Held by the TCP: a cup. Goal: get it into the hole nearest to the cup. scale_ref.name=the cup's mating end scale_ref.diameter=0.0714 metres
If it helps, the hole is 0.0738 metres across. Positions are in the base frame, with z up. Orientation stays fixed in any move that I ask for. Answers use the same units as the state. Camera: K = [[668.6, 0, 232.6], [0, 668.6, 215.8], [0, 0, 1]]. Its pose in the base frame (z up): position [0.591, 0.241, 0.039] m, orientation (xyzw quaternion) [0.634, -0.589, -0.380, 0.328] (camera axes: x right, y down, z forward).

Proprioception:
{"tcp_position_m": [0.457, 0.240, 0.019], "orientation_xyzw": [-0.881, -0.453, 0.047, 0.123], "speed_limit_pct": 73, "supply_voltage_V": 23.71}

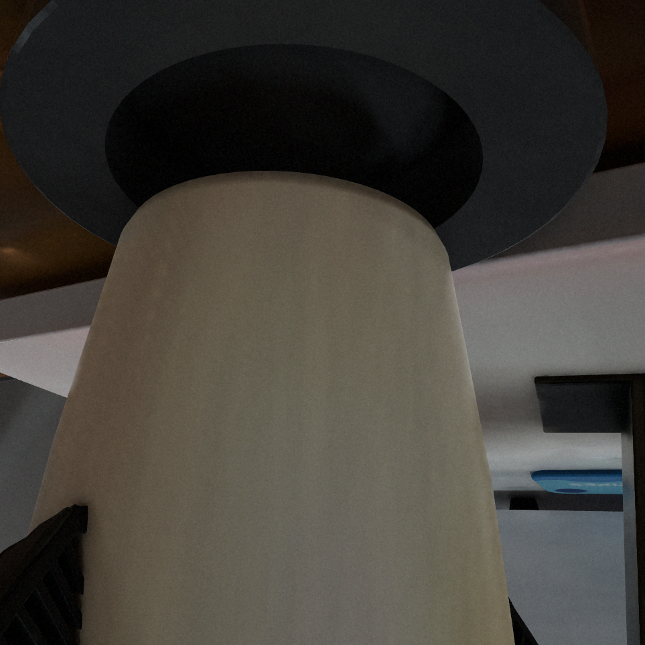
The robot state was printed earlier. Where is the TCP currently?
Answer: [0.457, 0.240, 0.019]
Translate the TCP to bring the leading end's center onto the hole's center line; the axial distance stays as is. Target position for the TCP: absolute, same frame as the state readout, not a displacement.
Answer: [0.472, 0.240, 0.019]
